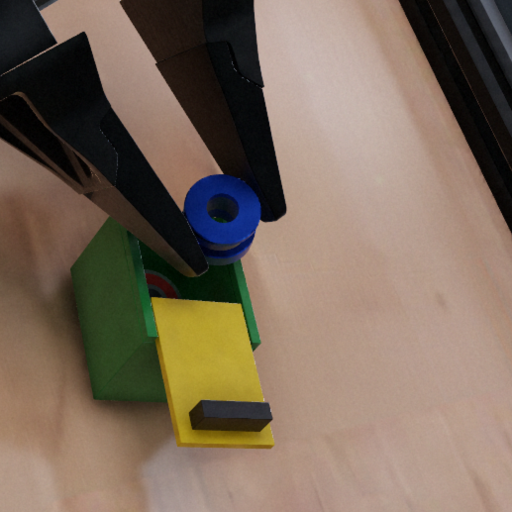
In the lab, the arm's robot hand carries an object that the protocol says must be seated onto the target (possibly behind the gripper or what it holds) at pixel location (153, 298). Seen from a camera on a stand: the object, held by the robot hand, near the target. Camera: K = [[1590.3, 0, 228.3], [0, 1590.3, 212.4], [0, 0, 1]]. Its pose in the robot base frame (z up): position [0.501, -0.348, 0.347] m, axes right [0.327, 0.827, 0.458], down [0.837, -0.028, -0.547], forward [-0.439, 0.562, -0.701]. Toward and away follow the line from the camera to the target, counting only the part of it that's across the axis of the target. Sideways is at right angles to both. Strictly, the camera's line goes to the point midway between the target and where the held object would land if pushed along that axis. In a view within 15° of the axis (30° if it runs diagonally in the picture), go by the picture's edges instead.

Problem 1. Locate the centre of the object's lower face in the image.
(216, 231)
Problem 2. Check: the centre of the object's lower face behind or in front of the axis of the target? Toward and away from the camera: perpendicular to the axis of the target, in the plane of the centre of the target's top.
behind
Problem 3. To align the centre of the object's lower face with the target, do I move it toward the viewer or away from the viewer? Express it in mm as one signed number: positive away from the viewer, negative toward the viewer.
-4
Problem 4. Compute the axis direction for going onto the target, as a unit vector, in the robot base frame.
[0.00, 0.00, -1.00]
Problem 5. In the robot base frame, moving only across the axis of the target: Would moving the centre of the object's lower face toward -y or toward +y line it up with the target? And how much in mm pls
4 mm -y
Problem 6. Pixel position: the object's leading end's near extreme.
(195, 259)
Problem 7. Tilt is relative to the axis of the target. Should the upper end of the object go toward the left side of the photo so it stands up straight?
No
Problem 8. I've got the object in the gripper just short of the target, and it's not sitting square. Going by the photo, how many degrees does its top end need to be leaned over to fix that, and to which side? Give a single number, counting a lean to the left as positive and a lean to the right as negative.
-11°
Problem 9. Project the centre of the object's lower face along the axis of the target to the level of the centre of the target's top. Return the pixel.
(163, 293)
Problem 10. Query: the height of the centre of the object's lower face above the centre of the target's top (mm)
32
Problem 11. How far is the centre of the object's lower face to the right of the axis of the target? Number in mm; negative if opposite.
2
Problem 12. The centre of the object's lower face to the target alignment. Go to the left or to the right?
left
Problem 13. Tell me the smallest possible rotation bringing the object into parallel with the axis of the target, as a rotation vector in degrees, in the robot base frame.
[-22, -4, 0]
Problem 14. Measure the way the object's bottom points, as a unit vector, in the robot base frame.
[-0.06, 0.38, -0.92]
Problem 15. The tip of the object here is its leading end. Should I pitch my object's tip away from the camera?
No.
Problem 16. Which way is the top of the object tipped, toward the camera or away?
toward
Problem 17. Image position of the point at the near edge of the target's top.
(136, 318)
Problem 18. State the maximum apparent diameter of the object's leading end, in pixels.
76
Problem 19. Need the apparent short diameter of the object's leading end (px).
67
